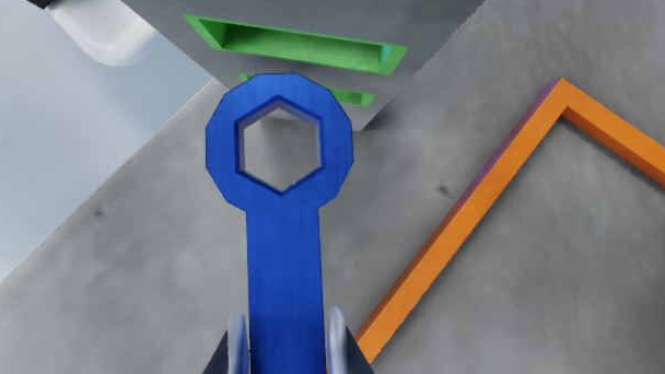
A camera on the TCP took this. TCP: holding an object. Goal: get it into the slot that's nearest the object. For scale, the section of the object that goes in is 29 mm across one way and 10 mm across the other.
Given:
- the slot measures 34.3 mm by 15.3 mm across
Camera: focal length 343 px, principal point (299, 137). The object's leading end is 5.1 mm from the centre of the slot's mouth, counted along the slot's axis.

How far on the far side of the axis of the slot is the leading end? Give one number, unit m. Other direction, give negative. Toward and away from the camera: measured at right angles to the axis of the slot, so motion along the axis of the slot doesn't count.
0.0075
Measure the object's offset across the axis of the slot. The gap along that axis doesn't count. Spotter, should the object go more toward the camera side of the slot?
Yes
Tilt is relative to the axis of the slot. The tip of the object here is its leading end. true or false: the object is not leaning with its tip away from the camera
false
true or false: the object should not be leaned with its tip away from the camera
true
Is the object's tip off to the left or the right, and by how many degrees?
The left, 13°
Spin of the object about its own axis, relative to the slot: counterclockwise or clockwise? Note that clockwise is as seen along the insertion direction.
clockwise
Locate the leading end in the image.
(277, 79)
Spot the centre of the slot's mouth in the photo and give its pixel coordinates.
(295, 48)
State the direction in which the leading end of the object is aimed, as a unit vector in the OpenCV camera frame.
[-0.05, -0.99, 0.10]
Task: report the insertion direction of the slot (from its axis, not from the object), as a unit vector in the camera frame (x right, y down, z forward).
[0.18, -0.98, 0.07]
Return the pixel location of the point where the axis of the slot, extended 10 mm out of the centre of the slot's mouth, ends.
(286, 97)
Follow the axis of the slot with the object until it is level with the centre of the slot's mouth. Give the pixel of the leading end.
(281, 56)
